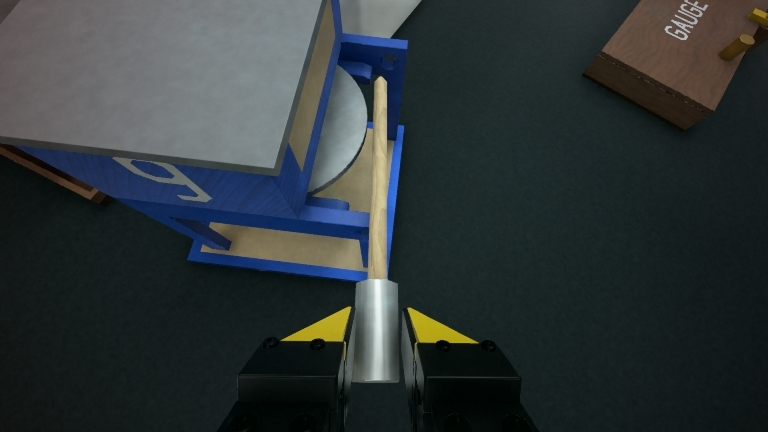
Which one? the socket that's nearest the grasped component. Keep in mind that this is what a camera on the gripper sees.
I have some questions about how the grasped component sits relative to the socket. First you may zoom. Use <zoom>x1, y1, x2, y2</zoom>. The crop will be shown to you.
<zoom>330, 10, 430, 110</zoom>
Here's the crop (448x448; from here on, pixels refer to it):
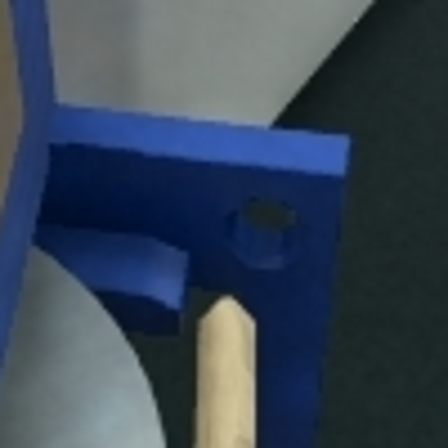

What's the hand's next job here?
Swing the grasped component's back end 5 degrees left and 11 degrees farther from the camera, pivoting on its leading end. Shift the grasped component 3.9 mm right and 2.8 mm closer to the camera. Then guide it straight in.

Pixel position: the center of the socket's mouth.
(265, 234)

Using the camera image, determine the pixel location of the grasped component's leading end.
(227, 307)

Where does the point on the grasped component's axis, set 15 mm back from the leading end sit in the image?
(226, 374)

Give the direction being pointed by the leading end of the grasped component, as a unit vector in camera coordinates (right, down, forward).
[0.01, -0.86, 0.51]

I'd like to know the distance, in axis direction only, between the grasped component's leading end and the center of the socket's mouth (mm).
12.2

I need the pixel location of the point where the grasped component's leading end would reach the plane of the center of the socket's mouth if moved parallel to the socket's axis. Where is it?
(237, 245)
